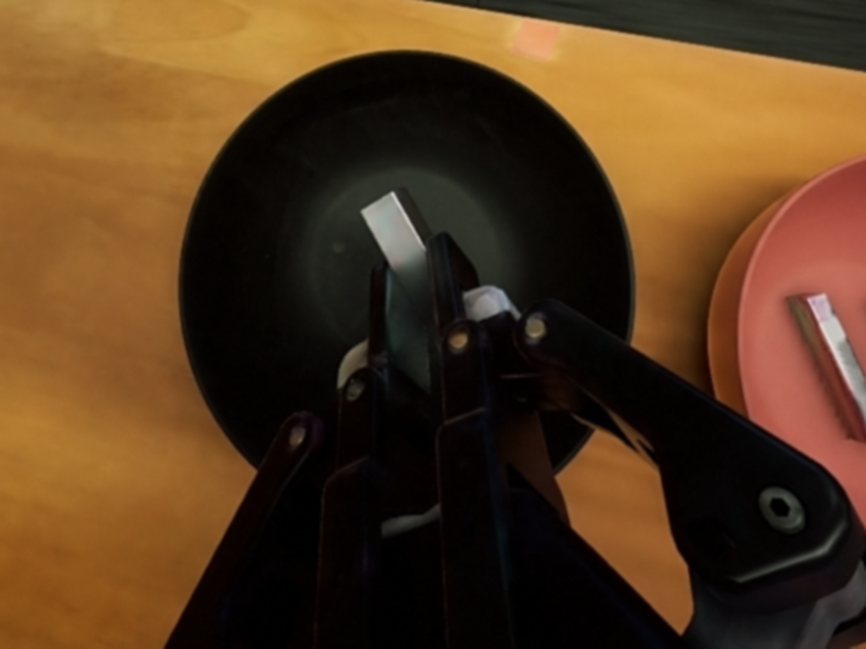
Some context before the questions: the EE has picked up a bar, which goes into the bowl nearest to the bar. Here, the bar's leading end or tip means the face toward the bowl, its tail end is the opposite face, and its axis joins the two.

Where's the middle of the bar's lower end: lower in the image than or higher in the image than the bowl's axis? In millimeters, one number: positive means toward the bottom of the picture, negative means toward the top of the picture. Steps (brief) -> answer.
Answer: Leading end at (431, 266), bowl at (400, 254)
Gap along the axis ≈ 13.9 mm
Pushed straight in, it lands at (430, 267)
Its miss has a component of 13.5 px toward the bottom of the picture
Scale that way ≈ 2.8 px/mm
Offset = 13.5 / 2.8 = 4.8 mm
Final answer: 4.8

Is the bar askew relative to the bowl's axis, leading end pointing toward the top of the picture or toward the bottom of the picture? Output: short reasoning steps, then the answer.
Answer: Leading end at (431, 266)
10 mm back along its center line: (426, 275)
If it were straight, that would be at (431, 265)
The difference has a component of 10.3 px toward the bottom of the picture
At about 3.22 px/mm, that's 10.3 / 3.22 = 3.2 mm
Its tail end leans asin(3.2 / 10) = 19° that way, so its leading end points toward the top of the picture
Final answer: Up

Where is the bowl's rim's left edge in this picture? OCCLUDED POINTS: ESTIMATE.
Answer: (184, 255)

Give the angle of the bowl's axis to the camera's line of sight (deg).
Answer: 4°

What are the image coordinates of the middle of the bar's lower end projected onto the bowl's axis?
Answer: (398, 252)
